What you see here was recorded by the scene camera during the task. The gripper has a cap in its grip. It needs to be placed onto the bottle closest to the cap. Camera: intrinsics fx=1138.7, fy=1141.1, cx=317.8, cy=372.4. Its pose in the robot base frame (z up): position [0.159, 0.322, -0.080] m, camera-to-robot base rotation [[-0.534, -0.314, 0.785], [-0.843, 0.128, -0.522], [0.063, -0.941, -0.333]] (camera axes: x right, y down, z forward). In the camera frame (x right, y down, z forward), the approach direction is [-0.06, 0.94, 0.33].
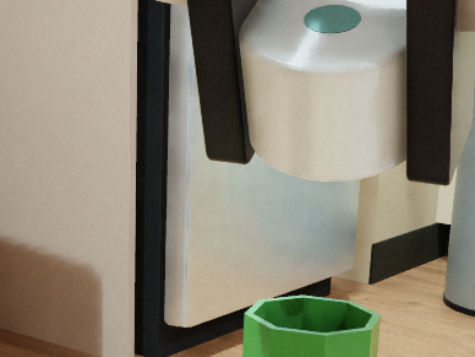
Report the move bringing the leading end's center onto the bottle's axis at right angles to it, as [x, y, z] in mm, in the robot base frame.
[1.2, 1.7, 0.0]

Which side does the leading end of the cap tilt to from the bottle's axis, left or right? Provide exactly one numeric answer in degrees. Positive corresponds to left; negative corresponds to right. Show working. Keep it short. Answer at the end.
Leading end at (337, 131)
20 mm back along its center line: (332, 22)
If it were straight, that would be at (345, 8)
The difference has a component of 12.2 px left
At about 6.23 px/mm, that's 12.2 / 6.23 = 2.0 mm
Its top leans asin(2.0 / 20) = 6° that way, so its leading end points right
Final answer: -6

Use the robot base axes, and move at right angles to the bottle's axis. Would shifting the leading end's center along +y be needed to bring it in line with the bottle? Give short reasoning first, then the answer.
Move right ≈ -2.1 mm, along [-0.55, -0.83, 0.00]
Move to the far side ≈ 0.1 mm, along [0.83, -0.55, 0.00]
y: -2.1 × -0.83 + 0.1 × -0.55 = 1.7 mm
Final answer: yes

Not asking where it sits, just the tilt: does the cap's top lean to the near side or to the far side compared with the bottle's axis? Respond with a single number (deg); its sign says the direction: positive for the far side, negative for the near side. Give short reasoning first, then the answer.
If it were straight, the cap would be seen about 83° from end-on
It's seen about 57° from end-on
Its top leans 83 - 57 = 26° to the near side, so its leading end points to the far side
Final answer: -26

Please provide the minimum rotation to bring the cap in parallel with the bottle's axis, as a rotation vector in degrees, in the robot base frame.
[19, 18, 0]

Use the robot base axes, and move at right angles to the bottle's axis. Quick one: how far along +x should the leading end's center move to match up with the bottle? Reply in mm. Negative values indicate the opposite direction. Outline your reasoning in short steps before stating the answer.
Move right ≈ -2.1 mm, along [-0.55, -0.83, 0.00]
Move to the far side ≈ 0.1 mm, along [0.83, -0.55, 0.00]
x: -2.1 × -0.55 + 0.1 × 0.83 = 1.2 mm
Final answer: +1.2

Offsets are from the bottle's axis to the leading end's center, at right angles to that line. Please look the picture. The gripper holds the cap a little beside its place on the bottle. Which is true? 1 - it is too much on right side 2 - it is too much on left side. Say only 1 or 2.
1

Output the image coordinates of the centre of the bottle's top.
(313, 314)

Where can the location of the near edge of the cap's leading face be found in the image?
(338, 184)

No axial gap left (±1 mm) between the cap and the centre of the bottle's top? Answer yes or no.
no

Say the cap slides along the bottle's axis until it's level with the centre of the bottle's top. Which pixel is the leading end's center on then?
(324, 315)
